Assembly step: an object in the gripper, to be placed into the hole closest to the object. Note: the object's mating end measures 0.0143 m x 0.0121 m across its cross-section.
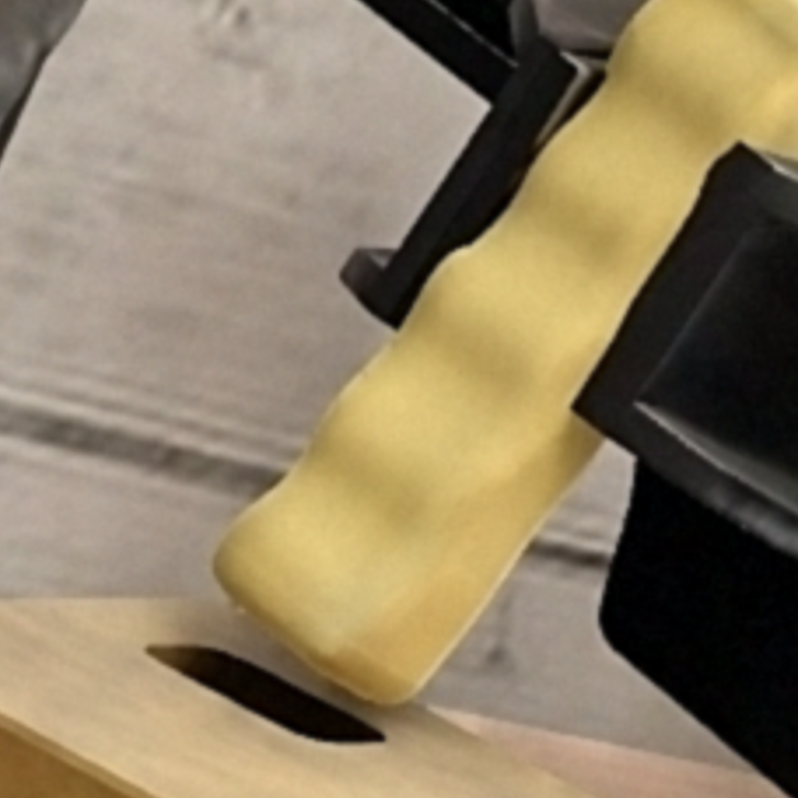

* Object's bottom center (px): (295, 648)
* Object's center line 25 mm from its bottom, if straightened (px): (442, 300)
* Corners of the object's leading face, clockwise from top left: (188, 568), (269, 613), (401, 727), (322, 683)
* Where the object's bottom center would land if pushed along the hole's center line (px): (275, 695)
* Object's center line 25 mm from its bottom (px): (526, 344)

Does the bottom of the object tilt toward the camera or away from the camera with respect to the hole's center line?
Toward

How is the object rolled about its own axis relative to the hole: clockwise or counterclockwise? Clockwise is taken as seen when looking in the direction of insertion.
Clockwise

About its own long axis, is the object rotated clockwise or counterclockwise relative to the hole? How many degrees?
10° clockwise
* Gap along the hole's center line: 3.5 mm
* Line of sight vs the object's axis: 85°
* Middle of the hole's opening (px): (265, 694)

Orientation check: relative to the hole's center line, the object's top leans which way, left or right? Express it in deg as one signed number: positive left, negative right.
-14

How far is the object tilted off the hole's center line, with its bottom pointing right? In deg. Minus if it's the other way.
-14
